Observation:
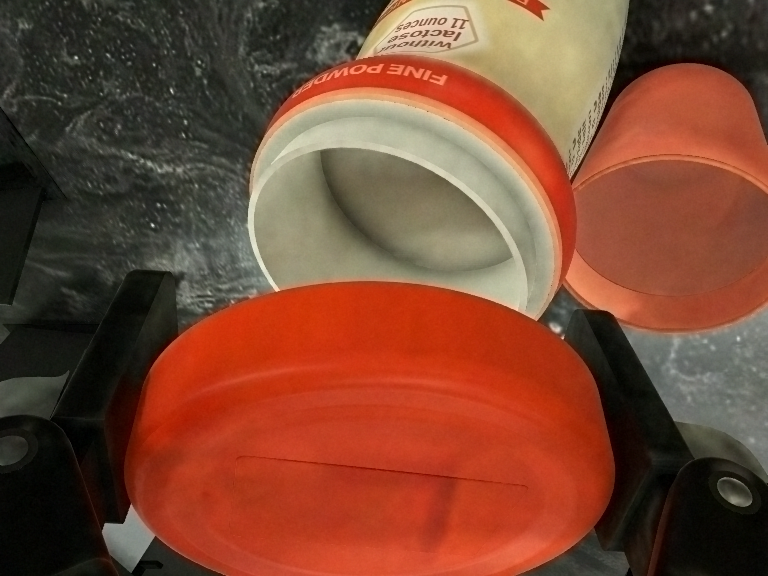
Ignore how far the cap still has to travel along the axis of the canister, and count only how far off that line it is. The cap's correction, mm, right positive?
-13 mm
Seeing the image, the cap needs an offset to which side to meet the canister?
The left
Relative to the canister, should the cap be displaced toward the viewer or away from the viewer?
Away from the viewer
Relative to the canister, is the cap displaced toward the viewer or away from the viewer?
Toward the viewer
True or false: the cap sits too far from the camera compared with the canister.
False
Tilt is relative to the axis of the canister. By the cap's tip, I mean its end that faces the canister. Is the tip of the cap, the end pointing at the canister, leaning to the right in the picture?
No
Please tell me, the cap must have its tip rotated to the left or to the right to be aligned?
To the right.
